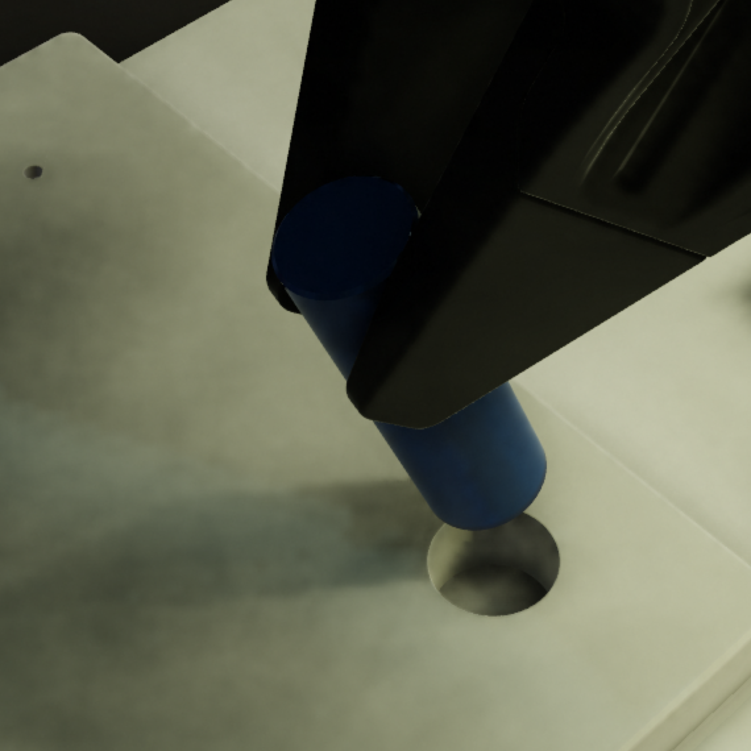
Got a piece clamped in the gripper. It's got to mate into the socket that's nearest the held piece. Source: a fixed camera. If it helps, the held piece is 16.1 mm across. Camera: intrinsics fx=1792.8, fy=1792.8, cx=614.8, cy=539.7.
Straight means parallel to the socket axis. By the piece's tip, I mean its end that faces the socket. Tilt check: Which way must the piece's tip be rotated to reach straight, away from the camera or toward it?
The tip must be rotated 5° toward the camera.
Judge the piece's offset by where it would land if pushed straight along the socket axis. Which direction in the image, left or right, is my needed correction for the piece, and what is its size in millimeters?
Right, 1.1 mm
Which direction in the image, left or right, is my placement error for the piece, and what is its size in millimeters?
Left, 1.1 mm
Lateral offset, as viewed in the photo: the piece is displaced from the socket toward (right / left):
Left
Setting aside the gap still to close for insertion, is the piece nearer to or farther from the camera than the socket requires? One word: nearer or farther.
farther
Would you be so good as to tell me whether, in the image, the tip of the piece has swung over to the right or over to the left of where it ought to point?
It has swung 18° over to the right.
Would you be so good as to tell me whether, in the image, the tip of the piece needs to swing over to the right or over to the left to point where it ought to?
It needs to swing 18° over to the left.
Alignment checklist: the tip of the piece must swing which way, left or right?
left
